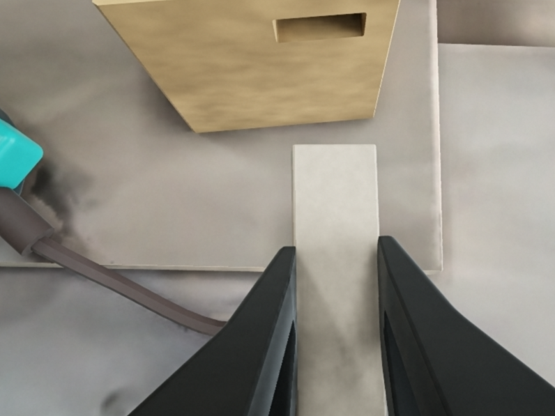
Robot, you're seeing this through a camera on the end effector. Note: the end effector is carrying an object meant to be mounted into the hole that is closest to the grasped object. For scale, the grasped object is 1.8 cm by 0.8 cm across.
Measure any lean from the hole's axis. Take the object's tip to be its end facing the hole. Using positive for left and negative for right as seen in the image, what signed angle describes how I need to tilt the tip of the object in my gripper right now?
4°

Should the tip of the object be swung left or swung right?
It should be swung left.

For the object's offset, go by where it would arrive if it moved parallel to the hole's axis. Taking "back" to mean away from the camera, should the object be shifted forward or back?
forward

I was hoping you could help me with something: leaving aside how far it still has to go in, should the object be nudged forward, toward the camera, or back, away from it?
forward

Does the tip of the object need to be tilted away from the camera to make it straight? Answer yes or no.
yes
